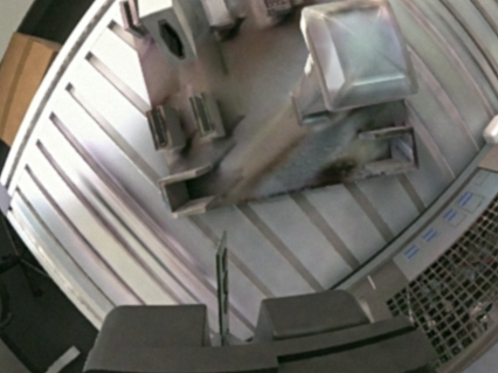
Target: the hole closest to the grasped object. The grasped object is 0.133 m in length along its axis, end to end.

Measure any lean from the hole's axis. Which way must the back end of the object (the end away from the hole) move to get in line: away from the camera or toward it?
Toward it

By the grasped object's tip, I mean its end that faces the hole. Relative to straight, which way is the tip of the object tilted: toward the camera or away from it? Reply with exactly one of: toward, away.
toward

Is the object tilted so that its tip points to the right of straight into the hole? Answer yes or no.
yes

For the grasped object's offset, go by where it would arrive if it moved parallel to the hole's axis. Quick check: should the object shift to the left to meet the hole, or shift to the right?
It should shift to the left.
